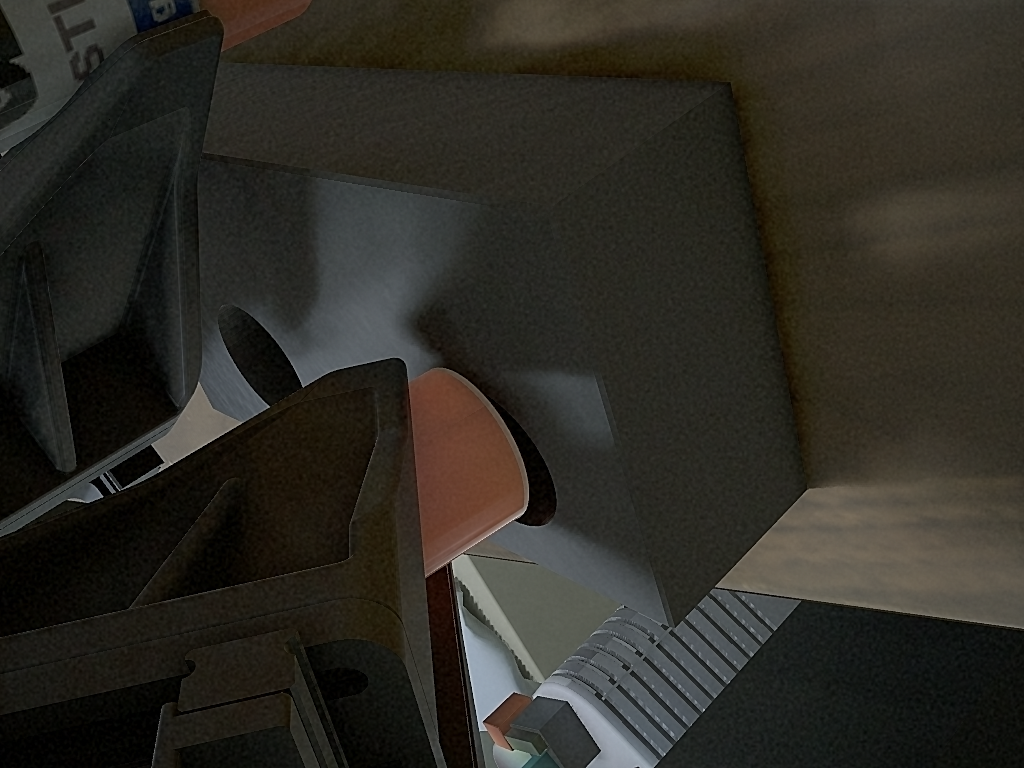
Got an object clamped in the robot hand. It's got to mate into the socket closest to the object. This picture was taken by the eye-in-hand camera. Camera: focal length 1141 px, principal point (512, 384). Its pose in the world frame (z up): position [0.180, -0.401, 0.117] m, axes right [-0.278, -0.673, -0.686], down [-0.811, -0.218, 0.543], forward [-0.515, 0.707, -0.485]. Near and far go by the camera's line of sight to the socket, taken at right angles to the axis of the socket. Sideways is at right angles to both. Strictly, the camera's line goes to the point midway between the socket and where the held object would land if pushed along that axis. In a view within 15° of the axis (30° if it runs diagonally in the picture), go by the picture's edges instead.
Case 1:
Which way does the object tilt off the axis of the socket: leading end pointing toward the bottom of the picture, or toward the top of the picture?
down
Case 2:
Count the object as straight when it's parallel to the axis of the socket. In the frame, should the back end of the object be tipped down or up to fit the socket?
down
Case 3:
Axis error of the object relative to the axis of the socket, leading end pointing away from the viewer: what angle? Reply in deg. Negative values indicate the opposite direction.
-1
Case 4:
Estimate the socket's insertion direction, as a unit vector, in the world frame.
[0.00, 0.00, -1.00]
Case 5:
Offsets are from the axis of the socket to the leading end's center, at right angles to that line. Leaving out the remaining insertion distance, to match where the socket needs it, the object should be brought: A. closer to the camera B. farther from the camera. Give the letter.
B
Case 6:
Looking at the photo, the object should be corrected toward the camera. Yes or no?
No
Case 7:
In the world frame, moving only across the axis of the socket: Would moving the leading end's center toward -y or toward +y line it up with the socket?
-y
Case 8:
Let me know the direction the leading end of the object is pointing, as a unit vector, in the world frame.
[-0.09, -0.08, -0.99]
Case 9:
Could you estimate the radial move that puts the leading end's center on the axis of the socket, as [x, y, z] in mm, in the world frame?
[-3.5, -0.6, 0.0]
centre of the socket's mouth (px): (490, 455)
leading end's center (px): (473, 444)
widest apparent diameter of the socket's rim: 177 px
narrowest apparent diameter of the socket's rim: 77 px
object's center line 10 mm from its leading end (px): (423, 474)
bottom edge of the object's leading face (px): (520, 516)
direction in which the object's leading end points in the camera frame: [0.76, -0.45, 0.47]
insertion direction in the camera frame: [0.69, -0.54, 0.48]
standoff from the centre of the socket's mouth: 1.9 mm
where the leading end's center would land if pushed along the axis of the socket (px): (482, 437)
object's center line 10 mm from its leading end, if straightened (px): (428, 480)
